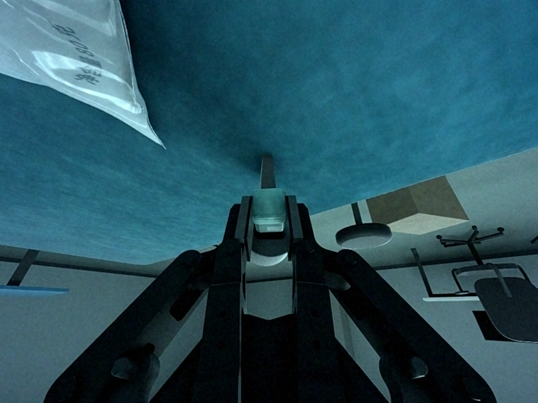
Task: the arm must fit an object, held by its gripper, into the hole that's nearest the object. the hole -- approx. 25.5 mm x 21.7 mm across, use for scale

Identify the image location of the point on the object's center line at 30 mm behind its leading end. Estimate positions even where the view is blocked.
(268, 203)

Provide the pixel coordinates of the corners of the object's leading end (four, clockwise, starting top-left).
(256, 211), (282, 210), (284, 231), (256, 233)

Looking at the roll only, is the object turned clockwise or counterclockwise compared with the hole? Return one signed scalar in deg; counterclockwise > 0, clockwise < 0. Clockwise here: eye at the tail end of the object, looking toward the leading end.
0

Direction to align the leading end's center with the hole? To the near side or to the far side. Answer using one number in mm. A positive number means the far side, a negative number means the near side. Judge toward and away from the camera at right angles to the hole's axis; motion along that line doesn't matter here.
-2.3

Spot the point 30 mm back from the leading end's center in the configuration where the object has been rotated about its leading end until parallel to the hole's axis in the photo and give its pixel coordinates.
(275, 204)

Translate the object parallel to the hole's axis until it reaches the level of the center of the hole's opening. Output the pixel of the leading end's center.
(269, 223)

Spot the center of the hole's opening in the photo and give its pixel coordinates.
(269, 226)

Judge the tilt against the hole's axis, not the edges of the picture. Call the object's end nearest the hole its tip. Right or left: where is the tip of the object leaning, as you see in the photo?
right

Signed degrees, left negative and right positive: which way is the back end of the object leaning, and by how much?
-8°

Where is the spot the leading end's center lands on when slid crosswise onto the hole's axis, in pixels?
(270, 224)

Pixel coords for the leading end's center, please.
(269, 221)

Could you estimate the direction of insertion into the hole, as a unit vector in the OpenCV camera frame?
[-0.12, 0.49, 0.87]

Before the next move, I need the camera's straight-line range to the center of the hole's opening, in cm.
15.9 cm

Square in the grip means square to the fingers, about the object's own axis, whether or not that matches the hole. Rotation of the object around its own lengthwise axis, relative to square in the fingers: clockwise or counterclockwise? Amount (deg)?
counterclockwise, 2°

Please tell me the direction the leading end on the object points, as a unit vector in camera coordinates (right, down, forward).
[0.03, 0.50, 0.87]

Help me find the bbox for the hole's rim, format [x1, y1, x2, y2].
[254, 214, 285, 239]
